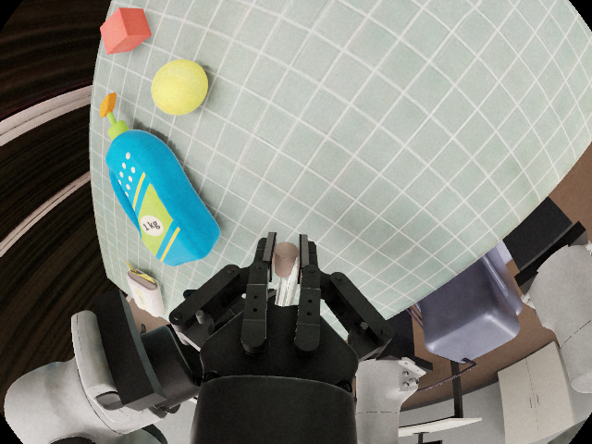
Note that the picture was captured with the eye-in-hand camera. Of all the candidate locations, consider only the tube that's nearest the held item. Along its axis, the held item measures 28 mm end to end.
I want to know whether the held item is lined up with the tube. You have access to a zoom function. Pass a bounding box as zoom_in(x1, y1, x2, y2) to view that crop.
zoom_in(240, 210, 340, 310)
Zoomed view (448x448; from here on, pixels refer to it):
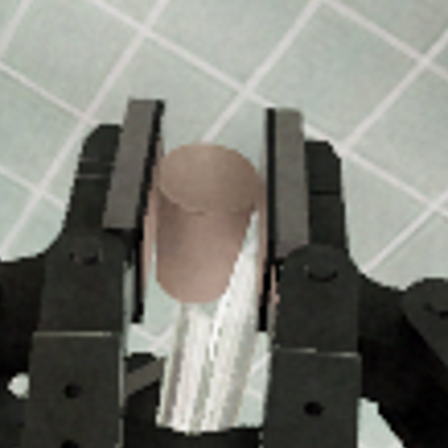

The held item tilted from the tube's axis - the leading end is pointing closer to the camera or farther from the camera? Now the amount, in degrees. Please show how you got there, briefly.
Leading end at (193, 276)
20 mm back along its center line: (204, 205)
If it were straight, that would be at (204, 209)
The difference has a component of 3.7 px farther from the camera
At about 3.9 px/mm, that's 3.7 / 3.9 = 0.9 mm
Its rear end leans asin(0.9 / 20) = 3° that way, so its leading end points closer to the camera
So: 3 deg closer

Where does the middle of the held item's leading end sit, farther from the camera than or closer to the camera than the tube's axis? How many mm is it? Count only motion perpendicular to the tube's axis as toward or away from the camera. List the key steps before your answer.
Leading end at (193, 276), tube at (225, 284)
Gap along the axis ≈ 4.5 mm
Pushed straight in, it lands at (190, 290)
Its miss has a component of 12.3 px closer to the camera
Scale that way ≈ 3.79 px/mm
Offset = 12.3 / 3.79 = 3.2 mm
So: 3.2 mm closer

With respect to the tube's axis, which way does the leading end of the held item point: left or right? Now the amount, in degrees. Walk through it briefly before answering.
Leading end at (193, 276)
20 mm back along its center line: (204, 205)
If it were straight, that would be at (204, 209)
The difference has a component of 1.3 px left
At about 5.32 px/mm, that's 1.3 / 5.32 = 0.2 mm
Its rear end leans asin(0.2 / 20) = 1° that way, so its leading end points right
So: 1 deg right

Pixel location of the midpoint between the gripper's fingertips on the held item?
(211, 166)

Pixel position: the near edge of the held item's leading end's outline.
(186, 305)

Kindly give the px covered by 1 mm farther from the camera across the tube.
3.8

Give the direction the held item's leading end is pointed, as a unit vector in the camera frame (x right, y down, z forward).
[-0.14, 0.80, 0.58]

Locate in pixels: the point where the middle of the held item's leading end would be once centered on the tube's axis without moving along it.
(228, 271)
